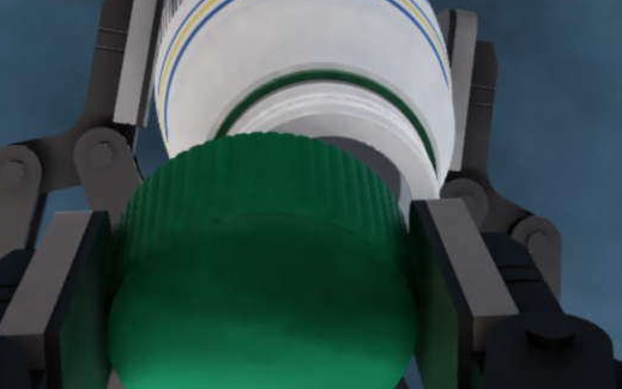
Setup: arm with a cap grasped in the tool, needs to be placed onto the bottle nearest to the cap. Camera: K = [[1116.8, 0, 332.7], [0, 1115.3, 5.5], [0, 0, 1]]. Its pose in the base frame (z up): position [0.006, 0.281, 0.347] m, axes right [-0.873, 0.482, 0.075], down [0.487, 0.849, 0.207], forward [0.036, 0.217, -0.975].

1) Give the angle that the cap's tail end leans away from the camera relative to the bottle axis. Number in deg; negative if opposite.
15
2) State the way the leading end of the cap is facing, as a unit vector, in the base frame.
[-0.13, -0.22, -0.97]
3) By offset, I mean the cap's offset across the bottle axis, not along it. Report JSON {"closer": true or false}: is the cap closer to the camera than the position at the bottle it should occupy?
{"closer": false}
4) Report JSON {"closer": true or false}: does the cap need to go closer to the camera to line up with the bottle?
{"closer": true}
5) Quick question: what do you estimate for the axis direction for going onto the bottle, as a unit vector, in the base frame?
[0.00, 0.00, -1.00]
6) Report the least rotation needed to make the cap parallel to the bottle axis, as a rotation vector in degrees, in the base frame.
[13, -7, 0]
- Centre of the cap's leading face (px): [262, 254]
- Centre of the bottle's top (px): [327, 219]
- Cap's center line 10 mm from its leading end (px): [263, 302]
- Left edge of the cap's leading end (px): [114, 269]
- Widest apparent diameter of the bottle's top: 229 px
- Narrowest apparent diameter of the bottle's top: 211 px
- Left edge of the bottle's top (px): [212, 232]
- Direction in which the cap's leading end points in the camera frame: [-0.07, -0.45, 0.89]
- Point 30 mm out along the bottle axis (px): [344, 314]
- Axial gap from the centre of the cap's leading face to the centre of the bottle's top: 0.8 cm
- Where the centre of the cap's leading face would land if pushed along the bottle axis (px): [261, 231]
